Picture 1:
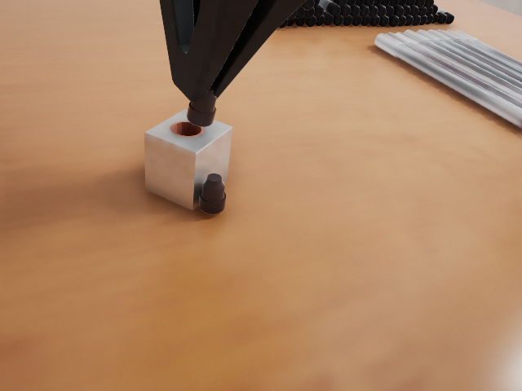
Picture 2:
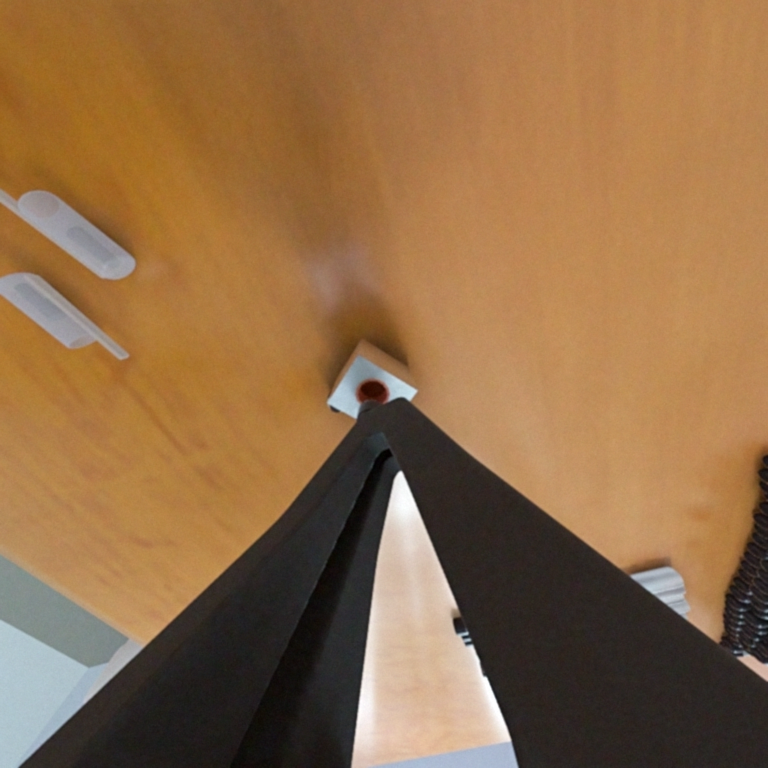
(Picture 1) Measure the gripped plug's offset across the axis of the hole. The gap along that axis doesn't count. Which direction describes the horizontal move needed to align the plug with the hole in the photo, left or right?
Left

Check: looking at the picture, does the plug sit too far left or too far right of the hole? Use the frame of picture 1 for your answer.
Too far right

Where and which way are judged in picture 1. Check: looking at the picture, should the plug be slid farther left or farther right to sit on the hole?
Farther left

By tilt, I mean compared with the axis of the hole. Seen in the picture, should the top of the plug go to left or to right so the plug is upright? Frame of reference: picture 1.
left

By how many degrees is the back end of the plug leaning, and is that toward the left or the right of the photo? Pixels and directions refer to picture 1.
8°, toward the right.

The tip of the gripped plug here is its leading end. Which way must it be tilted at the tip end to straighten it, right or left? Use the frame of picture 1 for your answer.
right
